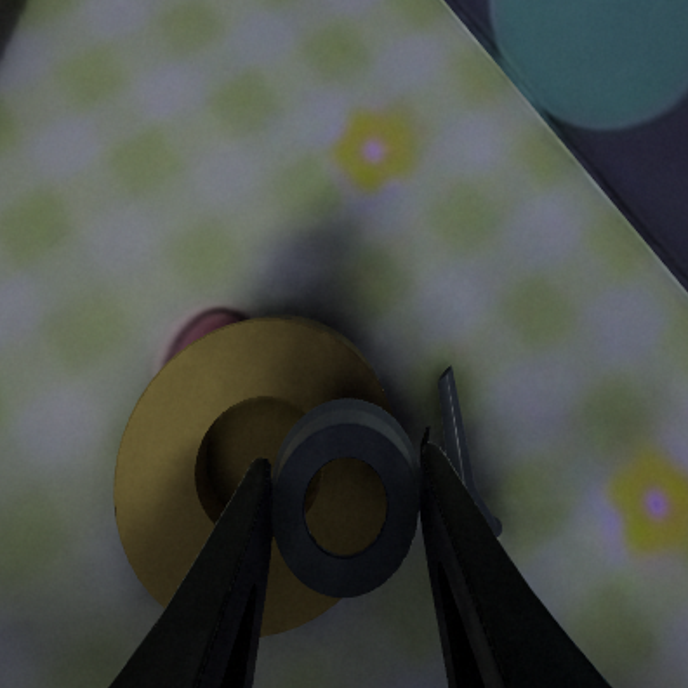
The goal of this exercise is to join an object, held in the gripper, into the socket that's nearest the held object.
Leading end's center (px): (346, 479)
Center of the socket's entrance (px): (260, 465)
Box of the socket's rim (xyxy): [194, 396, 324, 539]
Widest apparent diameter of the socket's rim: 145 px
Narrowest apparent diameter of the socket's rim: 127 px
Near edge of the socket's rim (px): (278, 398)
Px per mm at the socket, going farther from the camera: 3.9
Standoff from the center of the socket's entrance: 20.6 mm
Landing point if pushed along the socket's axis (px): (345, 446)
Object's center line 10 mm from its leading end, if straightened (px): (346, 501)
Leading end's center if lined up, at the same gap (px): (241, 503)
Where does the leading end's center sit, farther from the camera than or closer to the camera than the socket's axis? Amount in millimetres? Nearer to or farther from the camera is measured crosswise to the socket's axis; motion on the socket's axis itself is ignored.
10.2 mm closer
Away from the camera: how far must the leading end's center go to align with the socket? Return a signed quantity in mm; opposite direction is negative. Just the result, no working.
10.2
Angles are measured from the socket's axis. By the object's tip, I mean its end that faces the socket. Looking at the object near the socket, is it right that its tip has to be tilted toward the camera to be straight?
Yes
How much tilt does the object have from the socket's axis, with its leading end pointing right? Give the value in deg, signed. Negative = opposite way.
2.3
